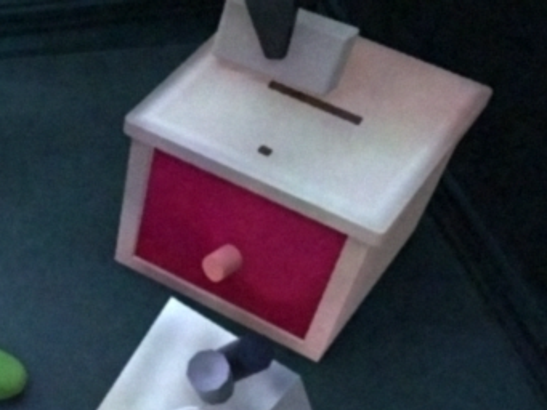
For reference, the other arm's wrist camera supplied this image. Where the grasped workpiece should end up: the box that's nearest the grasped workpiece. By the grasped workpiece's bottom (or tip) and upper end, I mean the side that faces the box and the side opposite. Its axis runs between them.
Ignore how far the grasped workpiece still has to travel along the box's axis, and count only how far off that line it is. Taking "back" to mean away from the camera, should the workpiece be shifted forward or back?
forward
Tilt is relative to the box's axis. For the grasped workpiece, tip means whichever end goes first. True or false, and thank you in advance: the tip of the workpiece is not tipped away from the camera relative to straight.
True
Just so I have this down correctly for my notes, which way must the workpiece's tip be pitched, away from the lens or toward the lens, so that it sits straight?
Away
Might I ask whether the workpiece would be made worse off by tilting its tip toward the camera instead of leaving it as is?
Yes
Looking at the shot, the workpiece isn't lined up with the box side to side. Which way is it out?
Left
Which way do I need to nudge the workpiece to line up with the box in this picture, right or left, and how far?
Right, 25.6 mm
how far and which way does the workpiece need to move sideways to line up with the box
25.6 mm right
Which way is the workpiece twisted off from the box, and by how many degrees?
Counterclockwise, 2°
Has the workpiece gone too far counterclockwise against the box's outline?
Yes
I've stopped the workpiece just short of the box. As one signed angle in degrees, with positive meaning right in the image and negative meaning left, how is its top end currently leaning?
3°
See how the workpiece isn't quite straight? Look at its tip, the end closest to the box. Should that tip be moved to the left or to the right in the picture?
Right
